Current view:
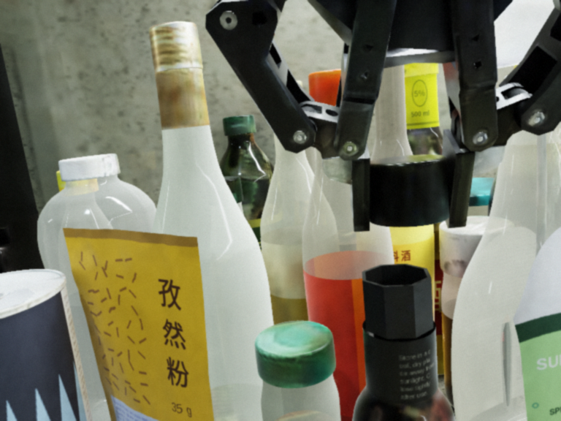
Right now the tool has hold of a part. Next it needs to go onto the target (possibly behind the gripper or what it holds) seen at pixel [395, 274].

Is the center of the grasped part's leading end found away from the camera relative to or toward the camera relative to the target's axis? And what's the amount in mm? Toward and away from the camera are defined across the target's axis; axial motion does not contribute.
away, 15.4 mm
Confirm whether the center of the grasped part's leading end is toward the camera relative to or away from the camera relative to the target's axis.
away
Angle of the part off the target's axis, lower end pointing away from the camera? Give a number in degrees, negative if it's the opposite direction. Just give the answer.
0
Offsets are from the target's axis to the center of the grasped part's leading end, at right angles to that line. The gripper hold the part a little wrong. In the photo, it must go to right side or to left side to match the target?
Left side
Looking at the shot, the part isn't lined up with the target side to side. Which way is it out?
Right
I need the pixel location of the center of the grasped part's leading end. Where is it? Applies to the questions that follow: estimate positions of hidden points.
(408, 217)
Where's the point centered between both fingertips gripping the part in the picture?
(406, 218)
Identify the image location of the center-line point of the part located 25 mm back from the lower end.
(405, 160)
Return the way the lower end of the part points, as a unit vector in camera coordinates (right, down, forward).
[0.11, 0.98, 0.18]
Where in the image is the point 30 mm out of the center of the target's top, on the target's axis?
(391, 203)
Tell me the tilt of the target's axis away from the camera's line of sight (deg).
70 deg
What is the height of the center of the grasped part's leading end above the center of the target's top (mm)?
20.1 mm
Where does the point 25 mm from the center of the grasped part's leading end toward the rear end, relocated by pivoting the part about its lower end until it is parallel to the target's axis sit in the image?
(405, 160)
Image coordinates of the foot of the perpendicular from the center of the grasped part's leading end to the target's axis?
(392, 227)
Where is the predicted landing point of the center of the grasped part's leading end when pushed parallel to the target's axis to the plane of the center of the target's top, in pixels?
(410, 262)
